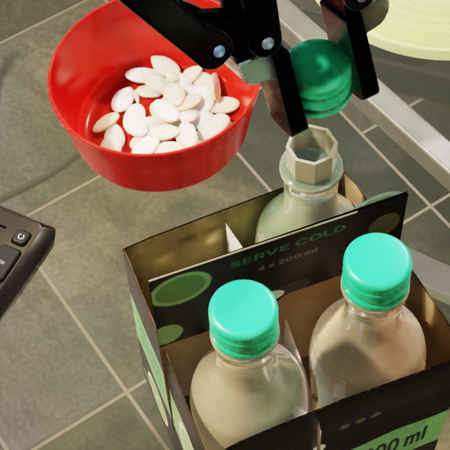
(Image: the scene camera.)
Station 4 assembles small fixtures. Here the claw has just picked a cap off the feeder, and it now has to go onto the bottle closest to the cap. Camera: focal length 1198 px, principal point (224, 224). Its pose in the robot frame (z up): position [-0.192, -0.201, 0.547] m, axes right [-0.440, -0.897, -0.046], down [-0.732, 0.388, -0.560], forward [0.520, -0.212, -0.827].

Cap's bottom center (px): (318, 91)
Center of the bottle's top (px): (311, 144)
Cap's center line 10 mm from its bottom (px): (316, 75)
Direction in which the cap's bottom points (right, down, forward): [0.11, 0.51, 0.85]
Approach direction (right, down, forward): [0.05, 0.56, 0.83]
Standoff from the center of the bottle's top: 31.5 mm
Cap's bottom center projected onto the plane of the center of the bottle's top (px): (316, 142)
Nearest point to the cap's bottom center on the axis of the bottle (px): (312, 93)
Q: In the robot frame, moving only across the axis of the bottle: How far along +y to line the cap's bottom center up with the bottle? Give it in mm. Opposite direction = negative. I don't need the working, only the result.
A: +2.1
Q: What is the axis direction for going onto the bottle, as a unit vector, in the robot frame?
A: [0.00, 0.00, -1.00]
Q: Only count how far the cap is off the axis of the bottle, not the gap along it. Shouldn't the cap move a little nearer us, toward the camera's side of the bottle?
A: Yes
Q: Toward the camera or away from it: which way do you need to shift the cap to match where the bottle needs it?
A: Toward
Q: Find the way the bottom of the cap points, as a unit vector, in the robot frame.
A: [0.02, -0.08, -1.00]
